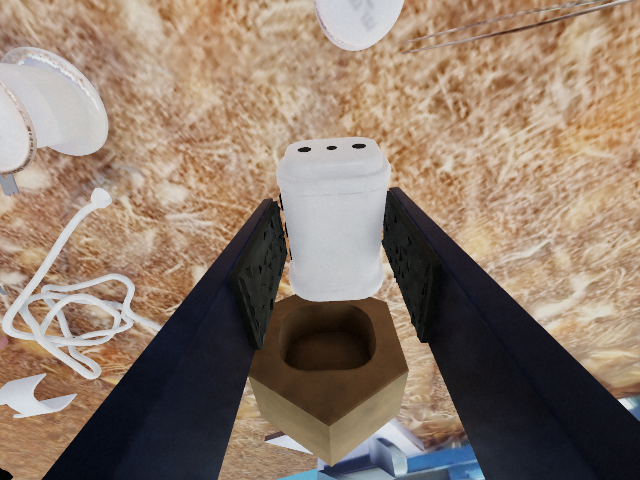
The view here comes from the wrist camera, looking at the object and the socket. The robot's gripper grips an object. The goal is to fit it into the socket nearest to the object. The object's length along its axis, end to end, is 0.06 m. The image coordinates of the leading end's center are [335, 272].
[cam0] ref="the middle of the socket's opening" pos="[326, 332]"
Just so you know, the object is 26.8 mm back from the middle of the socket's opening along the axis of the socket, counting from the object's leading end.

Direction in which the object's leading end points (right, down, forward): [0.06, 0.77, 0.64]

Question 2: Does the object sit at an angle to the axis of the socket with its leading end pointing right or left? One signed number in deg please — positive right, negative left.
+1

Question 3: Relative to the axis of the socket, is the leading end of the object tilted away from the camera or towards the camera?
Away

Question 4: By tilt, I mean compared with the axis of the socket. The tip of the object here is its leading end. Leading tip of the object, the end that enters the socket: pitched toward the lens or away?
Away
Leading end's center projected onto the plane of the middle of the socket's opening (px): [336, 311]

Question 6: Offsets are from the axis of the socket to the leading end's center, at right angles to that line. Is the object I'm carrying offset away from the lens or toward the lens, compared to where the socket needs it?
It's offset away from the lens.

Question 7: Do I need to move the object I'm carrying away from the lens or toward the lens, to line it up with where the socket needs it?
I need to move it toward the lens.
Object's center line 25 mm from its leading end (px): [334, 231]
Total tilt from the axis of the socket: 9°
